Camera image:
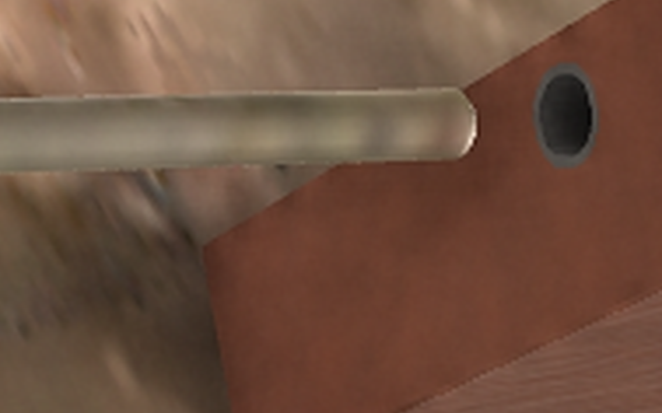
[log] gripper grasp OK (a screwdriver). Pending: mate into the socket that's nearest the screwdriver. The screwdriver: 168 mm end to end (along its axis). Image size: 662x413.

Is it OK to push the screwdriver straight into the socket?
Not yet. Swing the screwdriver's tail end 4° toward the camera, pivoting on its leading end. Shift the screwdriver 0.7 mm up in the image and 6.1 mm toward the camera. Then guide it straight in.
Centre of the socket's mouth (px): x=565, y=115
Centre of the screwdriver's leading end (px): x=462, y=124
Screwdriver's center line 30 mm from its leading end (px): x=122, y=124
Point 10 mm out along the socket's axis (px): x=461, y=115
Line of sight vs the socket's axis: 51°
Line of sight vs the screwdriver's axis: 57°
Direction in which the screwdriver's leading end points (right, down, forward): [0.92, -0.01, 0.39]
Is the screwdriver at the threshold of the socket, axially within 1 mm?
No
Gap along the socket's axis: 5.3 mm
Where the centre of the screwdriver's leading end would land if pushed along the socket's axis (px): x=515, y=124
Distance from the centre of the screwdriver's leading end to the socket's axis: 6.2 mm
